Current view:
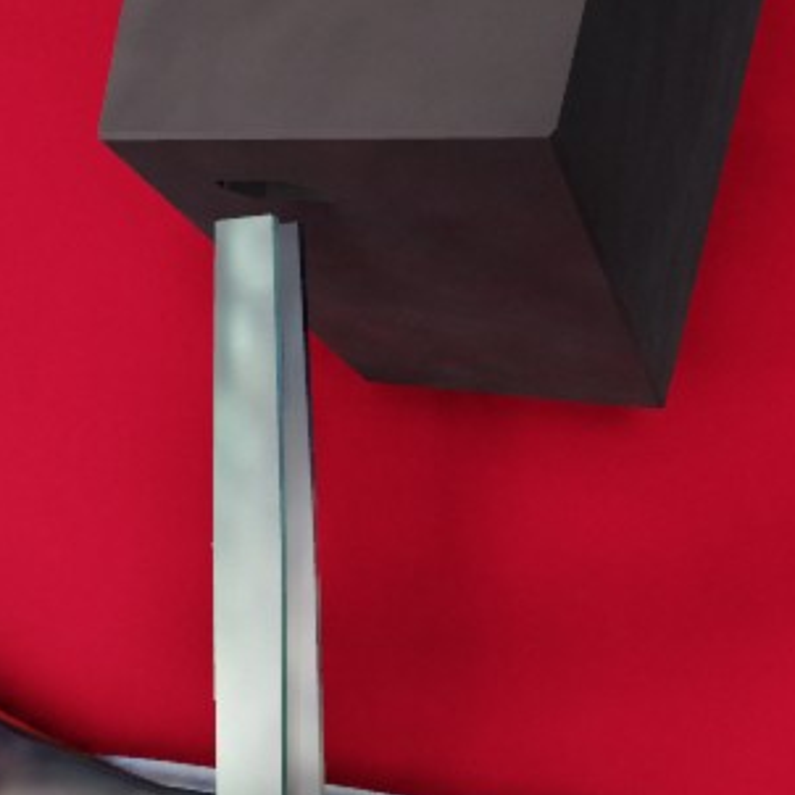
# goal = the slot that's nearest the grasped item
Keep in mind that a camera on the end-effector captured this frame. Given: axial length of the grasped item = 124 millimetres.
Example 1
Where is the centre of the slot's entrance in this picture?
(274, 191)
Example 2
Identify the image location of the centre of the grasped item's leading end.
(258, 218)
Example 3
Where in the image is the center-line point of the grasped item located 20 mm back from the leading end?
(264, 486)
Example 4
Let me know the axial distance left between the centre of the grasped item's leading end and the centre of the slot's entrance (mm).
6
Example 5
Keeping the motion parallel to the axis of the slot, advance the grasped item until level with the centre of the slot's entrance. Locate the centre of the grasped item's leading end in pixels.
(275, 139)
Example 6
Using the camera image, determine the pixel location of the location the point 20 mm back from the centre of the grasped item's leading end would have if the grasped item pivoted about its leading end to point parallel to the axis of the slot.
(205, 476)
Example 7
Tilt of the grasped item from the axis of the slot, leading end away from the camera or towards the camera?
towards
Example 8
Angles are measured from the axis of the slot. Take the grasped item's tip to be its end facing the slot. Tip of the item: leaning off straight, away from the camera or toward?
Toward
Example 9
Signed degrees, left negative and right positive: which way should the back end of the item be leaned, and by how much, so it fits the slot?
-14°
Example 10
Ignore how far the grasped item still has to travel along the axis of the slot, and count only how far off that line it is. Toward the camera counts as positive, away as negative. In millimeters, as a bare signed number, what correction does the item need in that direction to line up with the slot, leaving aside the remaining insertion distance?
-9
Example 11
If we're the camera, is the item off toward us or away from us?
toward us
